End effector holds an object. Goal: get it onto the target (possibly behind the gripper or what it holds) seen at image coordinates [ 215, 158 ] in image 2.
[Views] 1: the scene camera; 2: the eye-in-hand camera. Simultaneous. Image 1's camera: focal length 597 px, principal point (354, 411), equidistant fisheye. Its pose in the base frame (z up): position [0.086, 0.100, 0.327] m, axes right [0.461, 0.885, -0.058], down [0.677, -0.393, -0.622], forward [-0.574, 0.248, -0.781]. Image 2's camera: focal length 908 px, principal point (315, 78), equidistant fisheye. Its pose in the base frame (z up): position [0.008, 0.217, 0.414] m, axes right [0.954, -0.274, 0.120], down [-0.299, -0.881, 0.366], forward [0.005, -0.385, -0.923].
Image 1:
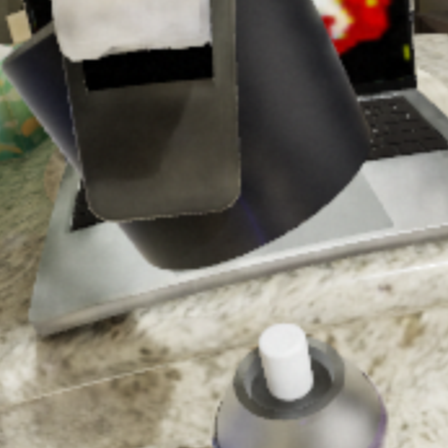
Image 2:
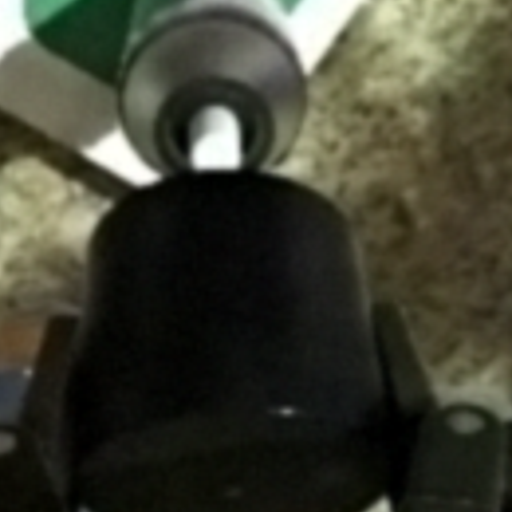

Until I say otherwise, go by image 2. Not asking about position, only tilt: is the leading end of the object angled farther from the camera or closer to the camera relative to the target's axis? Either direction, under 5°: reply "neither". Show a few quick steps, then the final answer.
If it were straight, the object would be seen about 33° from end-on
It's seen about 50° from end-on
Its rear end leans 50 - 33 = 17° farther from the camera, so its leading end points closer to the camera
Final answer: closer

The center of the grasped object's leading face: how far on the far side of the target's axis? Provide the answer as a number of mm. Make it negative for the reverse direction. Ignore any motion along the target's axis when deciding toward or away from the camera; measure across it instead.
0.1
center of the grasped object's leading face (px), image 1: (249, 180)
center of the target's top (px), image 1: (280, 337)
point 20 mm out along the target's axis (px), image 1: (268, 273)
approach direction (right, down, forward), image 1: [0.06, 0.62, 0.78]
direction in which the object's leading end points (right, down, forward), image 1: [0.35, 0.55, 0.76]
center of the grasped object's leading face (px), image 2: (223, 264)
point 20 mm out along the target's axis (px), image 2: (217, 201)
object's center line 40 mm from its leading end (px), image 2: (230, 453)
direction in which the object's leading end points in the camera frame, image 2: [-0.09, -0.63, 0.77]
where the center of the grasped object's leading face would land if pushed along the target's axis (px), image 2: (217, 159)
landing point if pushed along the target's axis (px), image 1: (280, 338)

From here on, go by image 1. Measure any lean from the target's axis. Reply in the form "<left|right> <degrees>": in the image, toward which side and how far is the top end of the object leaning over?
left 17

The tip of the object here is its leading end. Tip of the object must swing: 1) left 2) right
1
